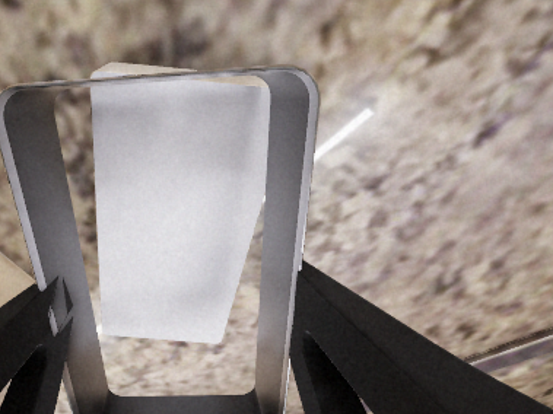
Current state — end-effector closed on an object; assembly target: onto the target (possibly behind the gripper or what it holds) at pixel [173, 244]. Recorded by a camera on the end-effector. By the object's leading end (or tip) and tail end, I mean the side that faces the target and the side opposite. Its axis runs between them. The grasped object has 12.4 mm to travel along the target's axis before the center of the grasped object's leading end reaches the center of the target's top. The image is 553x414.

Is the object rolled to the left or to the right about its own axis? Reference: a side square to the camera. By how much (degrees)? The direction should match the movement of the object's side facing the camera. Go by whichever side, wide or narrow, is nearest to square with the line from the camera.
5° left
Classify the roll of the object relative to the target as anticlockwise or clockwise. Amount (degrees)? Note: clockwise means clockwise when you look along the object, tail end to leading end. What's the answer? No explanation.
9° anticlockwise
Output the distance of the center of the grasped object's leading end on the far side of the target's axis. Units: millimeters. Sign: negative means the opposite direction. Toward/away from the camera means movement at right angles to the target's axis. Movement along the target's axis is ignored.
0
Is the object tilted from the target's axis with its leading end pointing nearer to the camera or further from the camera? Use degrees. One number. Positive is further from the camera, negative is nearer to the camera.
9
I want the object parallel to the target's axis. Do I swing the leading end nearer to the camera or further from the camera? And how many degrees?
9° nearer
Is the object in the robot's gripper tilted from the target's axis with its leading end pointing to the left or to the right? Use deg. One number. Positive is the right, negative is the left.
0
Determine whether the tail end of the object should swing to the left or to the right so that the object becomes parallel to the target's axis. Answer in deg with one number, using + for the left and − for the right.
0
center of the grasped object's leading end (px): (172, 272)
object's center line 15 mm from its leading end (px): (170, 309)
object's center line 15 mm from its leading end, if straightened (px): (171, 317)
